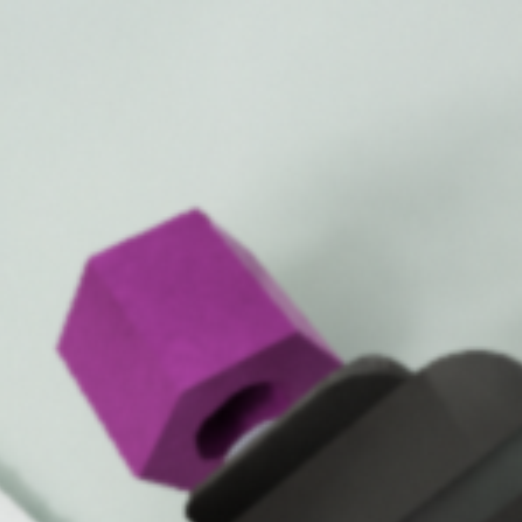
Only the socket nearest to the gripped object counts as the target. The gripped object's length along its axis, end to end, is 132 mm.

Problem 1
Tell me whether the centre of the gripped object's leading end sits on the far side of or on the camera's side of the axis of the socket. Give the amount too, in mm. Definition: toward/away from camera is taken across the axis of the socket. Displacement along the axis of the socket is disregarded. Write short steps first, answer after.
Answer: Leading end at (254, 437), socket at (244, 420)
Gap along the axis ≈ 3.7 mm
Pushed straight in, it lands at (243, 422)
Its miss has a component of 0.6 px away from the camera
Scale that way ≈ 2.54 px/mm
Offset = 0.6 / 2.54 = 0.2 mm
Answer: 0.2 mm to the far side

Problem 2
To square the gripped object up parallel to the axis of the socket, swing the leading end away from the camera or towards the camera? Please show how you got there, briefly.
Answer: If it were straight, the gripped object would be seen about 64° from end-on
It's seen about 71° from end-on
Its tail end leans 71 - 64 = 7° away from the camera, so its leading end points towards the camera
Answer: away
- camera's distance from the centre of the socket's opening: 15.1 cm
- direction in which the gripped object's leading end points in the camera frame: [-0.55, -0.76, 0.36]
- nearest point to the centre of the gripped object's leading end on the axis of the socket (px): (255, 435)
